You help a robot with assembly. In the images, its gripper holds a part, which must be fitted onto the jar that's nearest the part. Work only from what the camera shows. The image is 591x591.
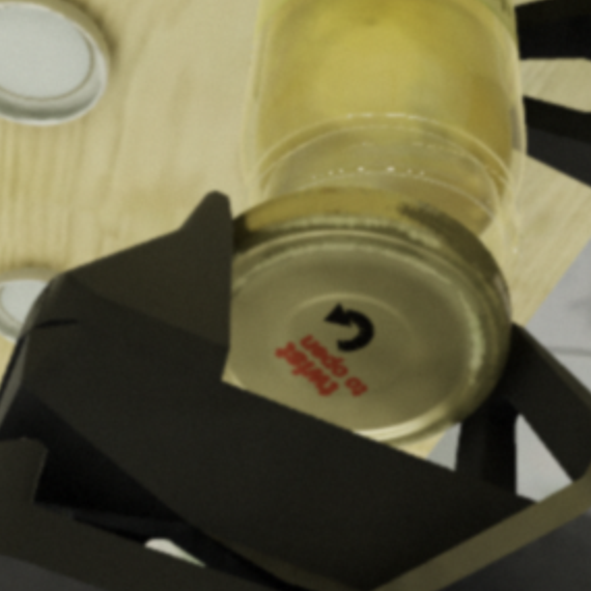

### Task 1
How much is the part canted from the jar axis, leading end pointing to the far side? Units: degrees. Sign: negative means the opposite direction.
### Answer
13.0
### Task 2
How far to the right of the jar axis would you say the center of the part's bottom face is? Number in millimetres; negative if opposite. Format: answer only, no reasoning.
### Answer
-5.1
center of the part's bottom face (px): (348, 316)
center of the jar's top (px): (379, 261)
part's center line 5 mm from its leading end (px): (347, 336)
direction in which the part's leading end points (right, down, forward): [0.01, -0.68, 0.74]
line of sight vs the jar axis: 52.2 deg
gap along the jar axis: 12.1 mm
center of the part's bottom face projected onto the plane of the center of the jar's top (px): (351, 261)
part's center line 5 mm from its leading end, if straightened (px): (347, 340)
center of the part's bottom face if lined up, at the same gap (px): (378, 317)
